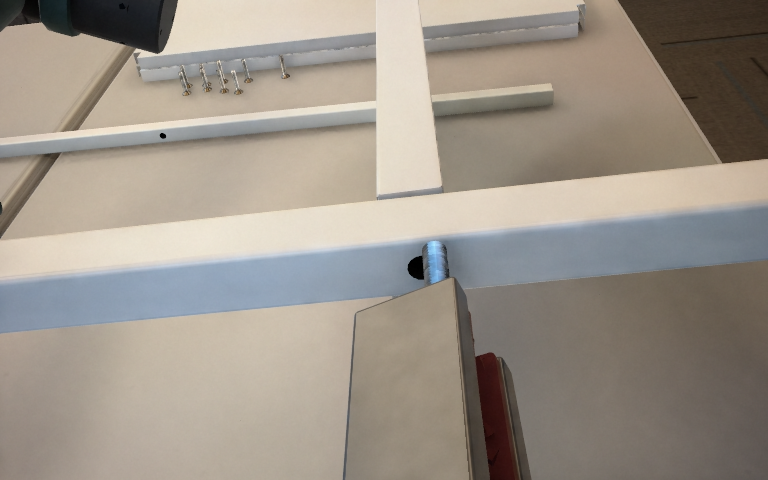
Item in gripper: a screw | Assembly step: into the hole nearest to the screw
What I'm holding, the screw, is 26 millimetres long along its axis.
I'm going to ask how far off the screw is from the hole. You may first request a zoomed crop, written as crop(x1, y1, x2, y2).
crop(340, 170, 480, 310)
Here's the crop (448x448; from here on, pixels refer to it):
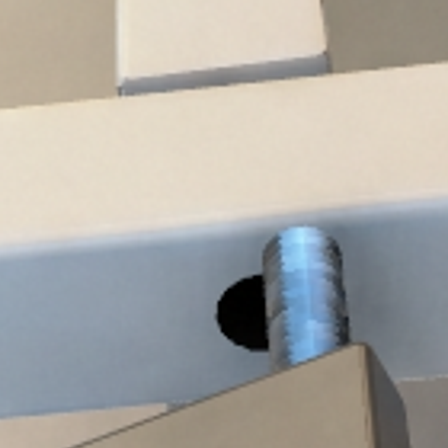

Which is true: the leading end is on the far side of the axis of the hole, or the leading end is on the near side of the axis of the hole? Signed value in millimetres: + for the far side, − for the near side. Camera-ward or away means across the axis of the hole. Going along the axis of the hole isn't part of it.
-6.0
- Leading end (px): [301, 251]
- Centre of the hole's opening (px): [266, 312]
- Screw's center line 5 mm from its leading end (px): [306, 304]
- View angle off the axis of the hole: 39.9°
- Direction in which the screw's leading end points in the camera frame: [-0.01, -0.62, 0.79]
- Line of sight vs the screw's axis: 39.0°
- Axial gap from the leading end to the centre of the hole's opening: 1.7 mm
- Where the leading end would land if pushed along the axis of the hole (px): [299, 234]
